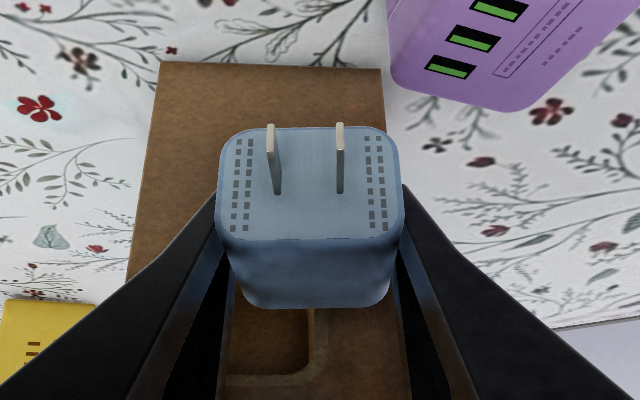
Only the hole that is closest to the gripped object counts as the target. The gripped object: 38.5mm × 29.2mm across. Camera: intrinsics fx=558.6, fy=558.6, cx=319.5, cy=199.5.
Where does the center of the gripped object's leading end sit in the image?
(314, 257)
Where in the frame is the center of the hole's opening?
(240, 317)
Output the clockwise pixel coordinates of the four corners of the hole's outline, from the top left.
(170, 263), (313, 265), (315, 374), (157, 375)
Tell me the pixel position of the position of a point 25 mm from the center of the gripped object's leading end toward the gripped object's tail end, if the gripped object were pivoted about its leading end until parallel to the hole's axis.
(322, 213)
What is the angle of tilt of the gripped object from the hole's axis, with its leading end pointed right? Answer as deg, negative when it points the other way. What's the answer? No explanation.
+6
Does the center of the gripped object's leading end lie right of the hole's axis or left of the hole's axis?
right
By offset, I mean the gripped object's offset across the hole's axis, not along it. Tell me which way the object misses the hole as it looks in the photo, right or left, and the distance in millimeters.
Right, 19.4 millimeters
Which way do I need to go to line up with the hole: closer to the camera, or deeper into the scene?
Closer to the camera.
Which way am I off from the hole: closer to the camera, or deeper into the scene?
Deeper into the scene.
